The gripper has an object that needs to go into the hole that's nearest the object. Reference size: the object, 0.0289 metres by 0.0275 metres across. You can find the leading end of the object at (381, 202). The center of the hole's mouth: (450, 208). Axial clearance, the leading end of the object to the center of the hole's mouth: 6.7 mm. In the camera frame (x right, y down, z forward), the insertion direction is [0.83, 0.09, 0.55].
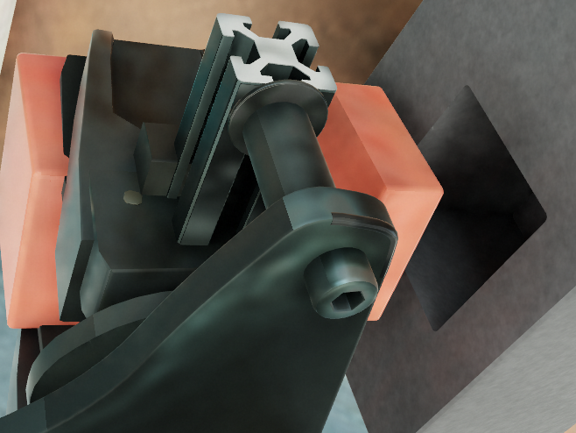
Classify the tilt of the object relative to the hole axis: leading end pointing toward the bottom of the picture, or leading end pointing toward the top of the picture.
up
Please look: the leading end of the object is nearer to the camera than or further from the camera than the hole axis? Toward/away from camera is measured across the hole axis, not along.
further
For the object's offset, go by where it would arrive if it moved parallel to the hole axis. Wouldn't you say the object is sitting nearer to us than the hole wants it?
No
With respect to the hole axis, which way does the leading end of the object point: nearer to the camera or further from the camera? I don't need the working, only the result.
nearer
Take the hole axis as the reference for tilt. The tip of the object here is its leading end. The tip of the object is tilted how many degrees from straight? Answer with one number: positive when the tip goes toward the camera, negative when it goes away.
+9°
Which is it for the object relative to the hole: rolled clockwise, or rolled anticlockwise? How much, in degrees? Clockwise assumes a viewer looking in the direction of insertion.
anticlockwise, 8°
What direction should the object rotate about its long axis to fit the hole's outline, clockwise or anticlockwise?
clockwise
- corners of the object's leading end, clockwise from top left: (382, 84), (447, 191), (380, 322), (328, 211)
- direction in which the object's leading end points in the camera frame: [0.91, 0.04, 0.41]
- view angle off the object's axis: 61°
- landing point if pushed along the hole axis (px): (411, 205)
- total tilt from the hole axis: 10°
